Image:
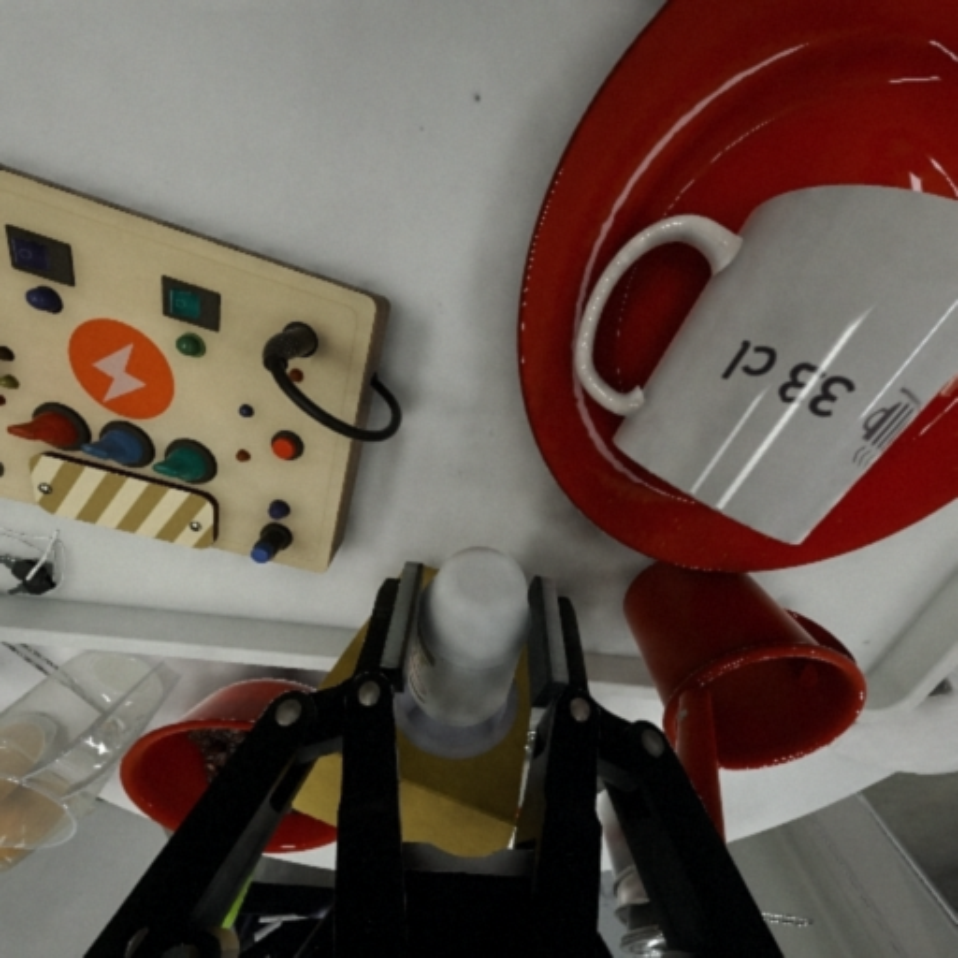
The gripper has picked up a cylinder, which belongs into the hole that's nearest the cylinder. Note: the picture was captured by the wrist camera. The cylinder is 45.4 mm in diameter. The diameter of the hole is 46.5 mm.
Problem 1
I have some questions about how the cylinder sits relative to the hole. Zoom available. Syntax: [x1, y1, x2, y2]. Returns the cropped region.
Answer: [220, 440, 650, 870]
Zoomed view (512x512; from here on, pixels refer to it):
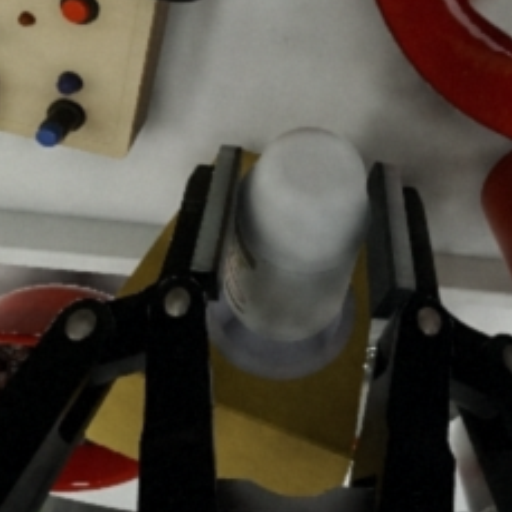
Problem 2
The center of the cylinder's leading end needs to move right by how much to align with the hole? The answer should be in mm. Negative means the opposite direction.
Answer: -0.8
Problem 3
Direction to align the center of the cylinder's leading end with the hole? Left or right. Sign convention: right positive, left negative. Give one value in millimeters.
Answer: -0.8
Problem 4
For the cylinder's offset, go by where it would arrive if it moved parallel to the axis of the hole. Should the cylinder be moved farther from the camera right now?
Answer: No
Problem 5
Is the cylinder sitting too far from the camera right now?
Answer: Yes
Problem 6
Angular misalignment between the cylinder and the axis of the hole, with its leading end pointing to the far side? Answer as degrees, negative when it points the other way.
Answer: 17
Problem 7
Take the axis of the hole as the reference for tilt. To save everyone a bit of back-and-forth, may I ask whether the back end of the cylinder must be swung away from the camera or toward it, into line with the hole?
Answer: Away
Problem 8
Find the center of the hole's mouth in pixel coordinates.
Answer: [279, 295]
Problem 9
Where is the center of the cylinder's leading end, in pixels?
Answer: [286, 270]
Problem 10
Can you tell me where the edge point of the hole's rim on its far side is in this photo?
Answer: [288, 244]
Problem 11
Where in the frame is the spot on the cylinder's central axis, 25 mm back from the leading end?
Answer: [294, 239]
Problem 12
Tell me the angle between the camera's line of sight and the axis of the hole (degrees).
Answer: 36°
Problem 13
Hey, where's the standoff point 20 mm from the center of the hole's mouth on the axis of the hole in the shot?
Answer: [286, 257]
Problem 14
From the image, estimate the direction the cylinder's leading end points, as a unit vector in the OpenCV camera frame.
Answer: [-0.14, 0.74, 0.66]
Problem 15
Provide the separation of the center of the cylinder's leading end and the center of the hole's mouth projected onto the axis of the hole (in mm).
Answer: 9.1 mm
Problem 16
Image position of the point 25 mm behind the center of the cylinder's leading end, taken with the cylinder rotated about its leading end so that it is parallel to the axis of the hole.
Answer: [295, 220]
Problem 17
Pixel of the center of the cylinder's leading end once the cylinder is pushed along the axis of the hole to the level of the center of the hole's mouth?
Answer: [283, 287]
